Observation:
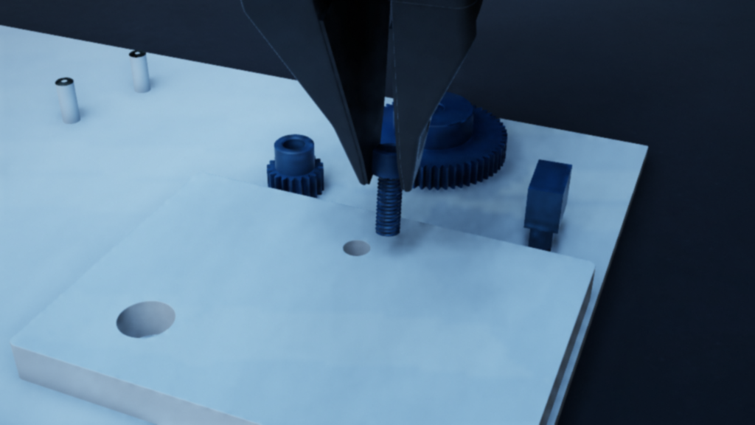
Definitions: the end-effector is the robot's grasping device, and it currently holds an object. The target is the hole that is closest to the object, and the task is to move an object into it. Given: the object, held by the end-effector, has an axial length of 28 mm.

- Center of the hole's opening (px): [356, 247]
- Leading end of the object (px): [387, 231]
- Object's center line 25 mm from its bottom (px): [391, 157]
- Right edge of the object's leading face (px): [400, 232]
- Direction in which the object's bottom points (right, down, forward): [-0.05, 0.93, 0.36]
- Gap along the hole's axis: 9.9 mm
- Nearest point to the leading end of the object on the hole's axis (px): [356, 222]
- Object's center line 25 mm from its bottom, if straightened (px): [388, 164]
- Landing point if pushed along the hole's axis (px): [387, 256]

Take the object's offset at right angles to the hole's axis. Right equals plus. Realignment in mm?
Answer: -10.1 mm

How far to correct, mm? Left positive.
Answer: 10.1 mm

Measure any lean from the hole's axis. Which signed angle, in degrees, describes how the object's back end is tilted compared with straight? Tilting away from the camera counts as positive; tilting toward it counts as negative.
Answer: +12°

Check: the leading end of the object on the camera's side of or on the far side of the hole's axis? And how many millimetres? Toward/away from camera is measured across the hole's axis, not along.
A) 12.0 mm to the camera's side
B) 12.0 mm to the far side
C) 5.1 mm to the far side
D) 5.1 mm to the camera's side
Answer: D
